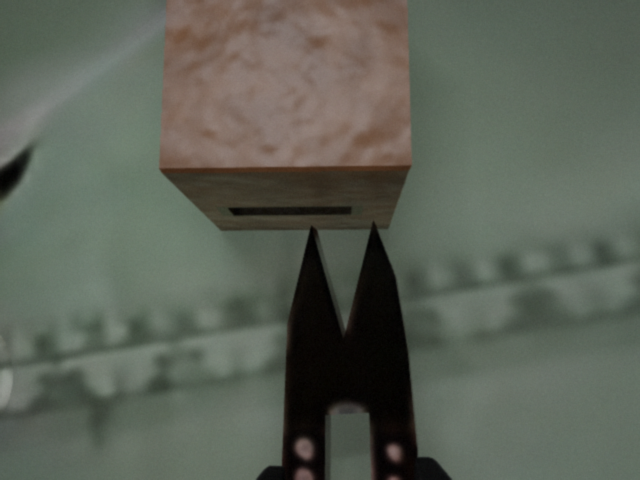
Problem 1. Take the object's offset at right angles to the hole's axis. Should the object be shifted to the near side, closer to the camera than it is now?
No
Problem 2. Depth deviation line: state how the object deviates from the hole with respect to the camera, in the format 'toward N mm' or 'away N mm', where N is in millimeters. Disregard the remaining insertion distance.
toward 3 mm
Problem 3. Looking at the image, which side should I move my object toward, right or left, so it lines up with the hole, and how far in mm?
Left, 10 mm
